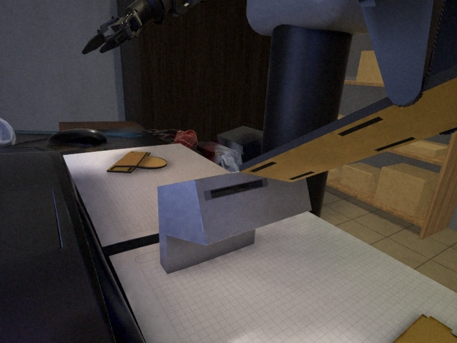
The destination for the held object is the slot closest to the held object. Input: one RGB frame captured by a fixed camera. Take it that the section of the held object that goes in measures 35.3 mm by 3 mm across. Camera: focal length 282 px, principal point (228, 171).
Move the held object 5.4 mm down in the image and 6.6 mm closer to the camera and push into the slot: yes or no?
No. That move goes the wrong way. Swing the held object's rear end 10° down in the image and 9° closer to the camera, pivoting on its leading end. Roll it 16° counterclockwise, as seen from its rear end. Move the held object 5.4 mm down in the image and 6.6 mm farther from the camera. Then slide it straight in.

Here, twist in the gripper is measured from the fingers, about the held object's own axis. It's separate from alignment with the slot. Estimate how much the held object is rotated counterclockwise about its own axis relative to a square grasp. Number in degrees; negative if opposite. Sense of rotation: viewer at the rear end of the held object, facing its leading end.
-1

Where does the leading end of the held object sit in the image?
(266, 174)

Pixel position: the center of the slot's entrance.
(238, 188)

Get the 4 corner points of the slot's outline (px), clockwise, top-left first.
(210, 190), (261, 179), (263, 186), (211, 198)

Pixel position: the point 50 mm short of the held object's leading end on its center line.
(373, 133)

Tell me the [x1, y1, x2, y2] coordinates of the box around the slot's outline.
[210, 179, 263, 198]

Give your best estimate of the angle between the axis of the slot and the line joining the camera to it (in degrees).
34°

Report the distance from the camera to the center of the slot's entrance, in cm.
16.5 cm

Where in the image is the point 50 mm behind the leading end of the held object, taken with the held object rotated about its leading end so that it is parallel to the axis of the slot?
(367, 160)

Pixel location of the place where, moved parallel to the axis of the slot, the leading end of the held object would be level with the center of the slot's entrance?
(227, 180)
